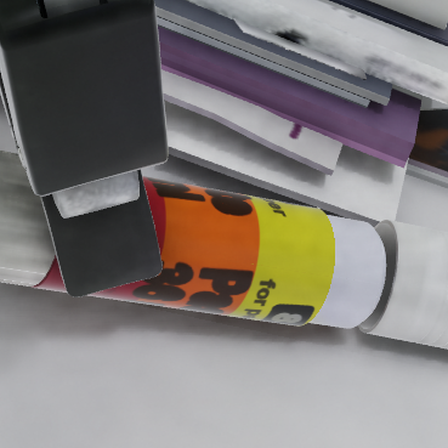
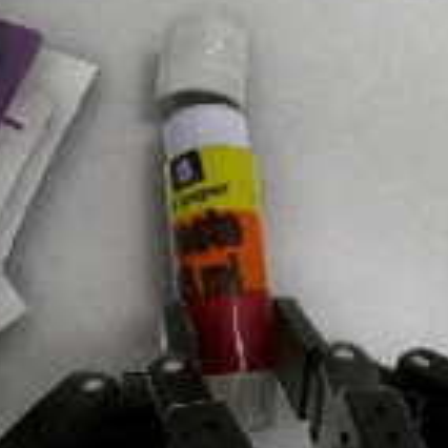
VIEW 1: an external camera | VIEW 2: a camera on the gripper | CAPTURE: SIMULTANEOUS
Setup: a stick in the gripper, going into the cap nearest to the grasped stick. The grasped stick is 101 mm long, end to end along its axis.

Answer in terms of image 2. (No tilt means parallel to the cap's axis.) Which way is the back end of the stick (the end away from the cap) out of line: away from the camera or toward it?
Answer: Toward it
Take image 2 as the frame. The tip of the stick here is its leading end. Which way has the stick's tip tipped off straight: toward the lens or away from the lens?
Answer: Away from the lens, by 3°.
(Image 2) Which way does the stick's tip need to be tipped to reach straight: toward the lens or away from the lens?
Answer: Toward the lens, by 3°.
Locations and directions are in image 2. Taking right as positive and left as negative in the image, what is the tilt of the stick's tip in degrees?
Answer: -10°
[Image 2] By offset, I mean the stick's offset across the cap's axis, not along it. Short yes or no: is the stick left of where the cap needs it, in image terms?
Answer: No
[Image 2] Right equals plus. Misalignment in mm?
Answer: 2 mm
